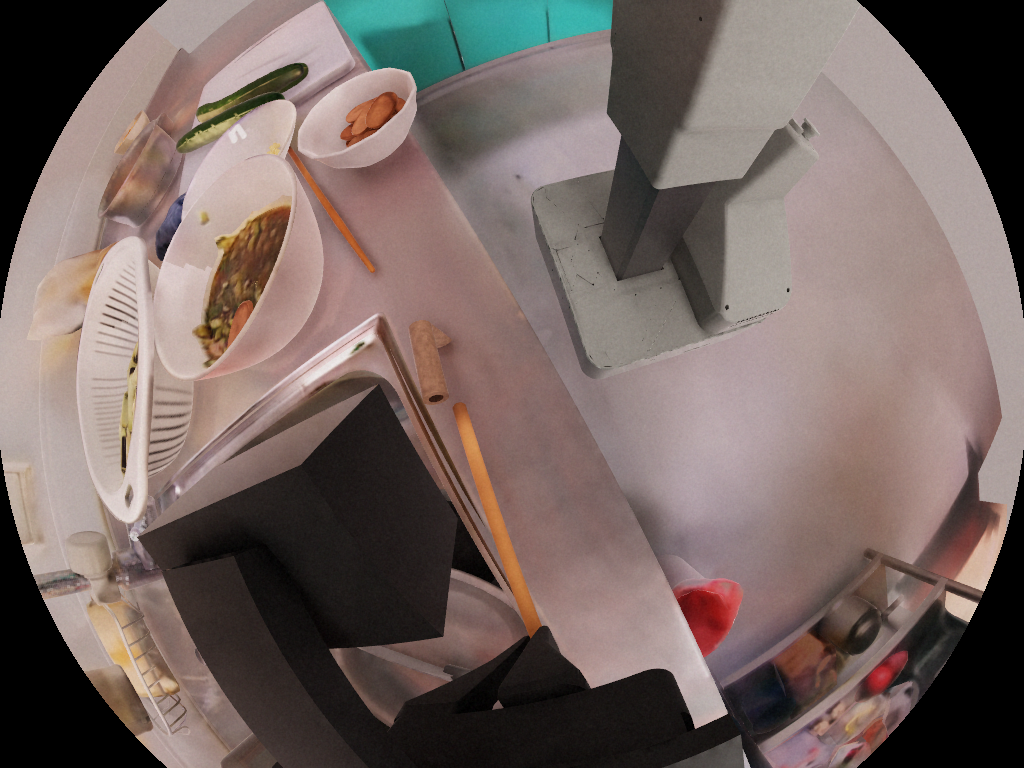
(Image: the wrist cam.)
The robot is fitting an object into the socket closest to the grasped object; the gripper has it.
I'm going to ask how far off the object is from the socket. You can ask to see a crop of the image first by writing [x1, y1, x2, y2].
[420, 360, 520, 460]
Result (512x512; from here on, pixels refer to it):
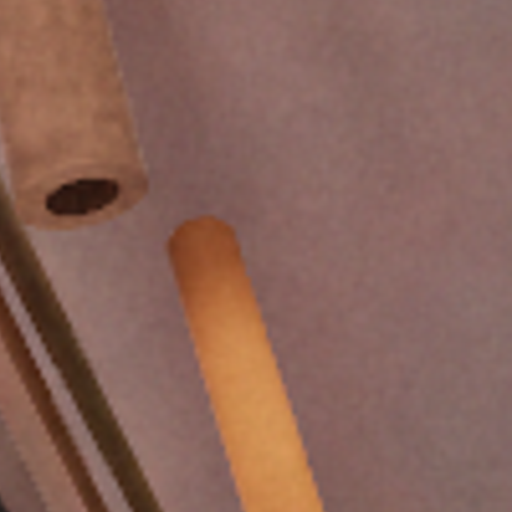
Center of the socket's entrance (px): [82, 197]
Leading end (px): [196, 228]
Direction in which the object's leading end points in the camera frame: [-0.32, -0.85, 0.42]
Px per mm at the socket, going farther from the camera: 4.6
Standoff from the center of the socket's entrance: 7.8 mm
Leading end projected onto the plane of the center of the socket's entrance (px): [177, 160]
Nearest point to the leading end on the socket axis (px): [99, 265]
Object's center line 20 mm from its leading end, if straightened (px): [249, 416]

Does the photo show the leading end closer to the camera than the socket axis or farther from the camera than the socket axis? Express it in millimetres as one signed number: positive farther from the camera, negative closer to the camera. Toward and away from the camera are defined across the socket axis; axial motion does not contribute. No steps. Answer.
-2.7

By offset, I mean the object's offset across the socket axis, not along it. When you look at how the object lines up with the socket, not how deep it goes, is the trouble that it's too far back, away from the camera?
No
